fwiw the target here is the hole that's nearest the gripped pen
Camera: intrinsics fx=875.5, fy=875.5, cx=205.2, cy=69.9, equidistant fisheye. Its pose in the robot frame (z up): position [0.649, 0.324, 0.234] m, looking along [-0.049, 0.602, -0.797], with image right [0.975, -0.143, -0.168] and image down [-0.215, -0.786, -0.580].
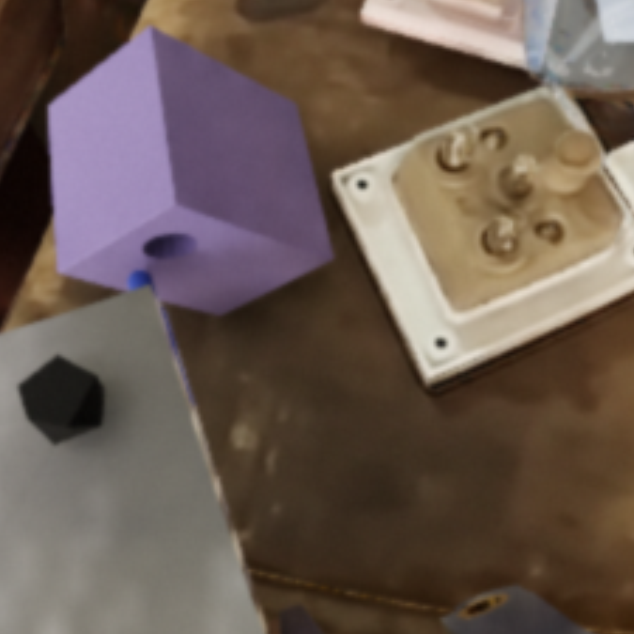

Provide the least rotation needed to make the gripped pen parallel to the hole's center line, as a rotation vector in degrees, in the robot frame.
[11, 0, -9]

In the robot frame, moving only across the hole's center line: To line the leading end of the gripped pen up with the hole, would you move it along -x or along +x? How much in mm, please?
+x, 10 mm

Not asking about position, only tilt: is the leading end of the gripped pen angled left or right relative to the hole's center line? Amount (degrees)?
Left, 7 degrees

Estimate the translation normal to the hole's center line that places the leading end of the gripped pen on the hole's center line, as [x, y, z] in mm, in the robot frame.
[9.6, 0.0, 8.5]

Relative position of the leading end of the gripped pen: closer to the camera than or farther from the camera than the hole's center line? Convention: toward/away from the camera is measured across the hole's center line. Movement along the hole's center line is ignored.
Farther

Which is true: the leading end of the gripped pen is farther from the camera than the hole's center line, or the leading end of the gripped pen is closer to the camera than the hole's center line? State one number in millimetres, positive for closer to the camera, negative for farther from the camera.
-10

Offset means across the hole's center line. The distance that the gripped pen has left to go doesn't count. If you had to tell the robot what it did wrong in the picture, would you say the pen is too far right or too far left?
I'd say it's too far left.

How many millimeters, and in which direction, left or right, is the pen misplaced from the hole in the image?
8 mm, left

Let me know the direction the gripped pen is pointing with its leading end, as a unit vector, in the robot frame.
[-0.16, 0.97, -0.19]
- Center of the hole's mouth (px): (170, 246)
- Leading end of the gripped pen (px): (138, 275)
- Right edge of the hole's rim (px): (198, 242)
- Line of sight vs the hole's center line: 64 degrees
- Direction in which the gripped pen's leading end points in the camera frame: [-0.27, -0.62, 0.74]
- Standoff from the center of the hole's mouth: 2 mm
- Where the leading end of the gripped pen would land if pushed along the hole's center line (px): (137, 269)
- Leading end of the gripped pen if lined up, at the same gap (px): (171, 253)
